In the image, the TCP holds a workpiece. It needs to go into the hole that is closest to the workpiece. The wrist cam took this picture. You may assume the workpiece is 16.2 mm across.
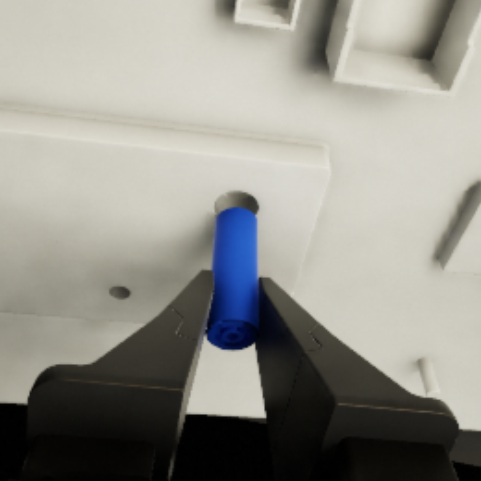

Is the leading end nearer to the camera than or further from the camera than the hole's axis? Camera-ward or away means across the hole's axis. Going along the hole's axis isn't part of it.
Further
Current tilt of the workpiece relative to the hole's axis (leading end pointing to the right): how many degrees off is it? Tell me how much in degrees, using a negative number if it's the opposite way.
0
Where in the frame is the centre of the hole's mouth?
(236, 207)
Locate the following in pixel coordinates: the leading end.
(236, 221)
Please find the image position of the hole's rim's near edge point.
(236, 191)
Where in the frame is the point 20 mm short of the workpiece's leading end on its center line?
(234, 263)
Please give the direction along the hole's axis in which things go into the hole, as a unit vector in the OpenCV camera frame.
[-0.02, -0.60, 0.80]
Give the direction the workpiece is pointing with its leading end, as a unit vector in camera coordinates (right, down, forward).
[-0.03, -0.58, 0.81]
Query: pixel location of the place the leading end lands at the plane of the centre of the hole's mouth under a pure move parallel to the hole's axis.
(236, 218)
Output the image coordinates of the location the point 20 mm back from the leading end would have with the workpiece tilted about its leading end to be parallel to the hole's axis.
(234, 263)
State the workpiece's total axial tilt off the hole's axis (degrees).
1 deg
